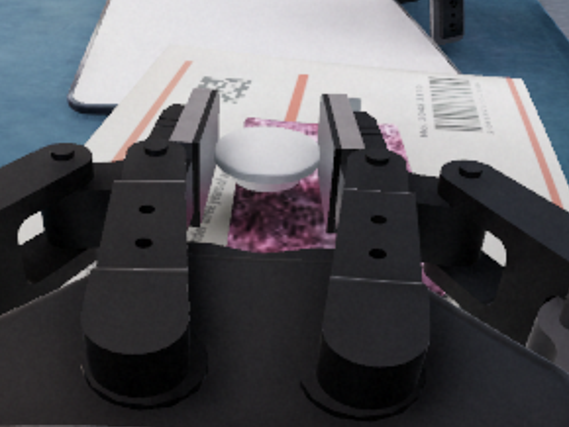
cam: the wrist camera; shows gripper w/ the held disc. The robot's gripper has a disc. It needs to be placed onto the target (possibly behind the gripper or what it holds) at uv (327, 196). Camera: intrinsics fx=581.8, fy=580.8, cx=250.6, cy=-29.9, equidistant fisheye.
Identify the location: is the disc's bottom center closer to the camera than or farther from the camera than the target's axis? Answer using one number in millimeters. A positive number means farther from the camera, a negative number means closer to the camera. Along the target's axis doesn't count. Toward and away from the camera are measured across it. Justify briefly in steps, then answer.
Bottom at (266, 174), target at (327, 196)
Gap along the axis ≈ 11.3 mm
Pushed straight on, it lands at (264, 205)
Its miss has a component of 13.3 px closer to the camera
Scale that way ≈ 2.16 px/mm
Offset = 13.3 / 2.16 = 6.2 mm
Answer: -6.2
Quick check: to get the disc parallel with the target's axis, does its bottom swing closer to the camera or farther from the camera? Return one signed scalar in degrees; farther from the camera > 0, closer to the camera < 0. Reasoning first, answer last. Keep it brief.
If it were straight, the disc would be seen about 53° from end-on
It's seen about 61° from end-on
Its tail end leans 61 - 53 = 8° farther from the camera, so its bottom points closer to the camera
Answer: +8
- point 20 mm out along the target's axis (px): (334, 141)
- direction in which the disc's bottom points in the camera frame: [-0.03, 0.99, 0.16]
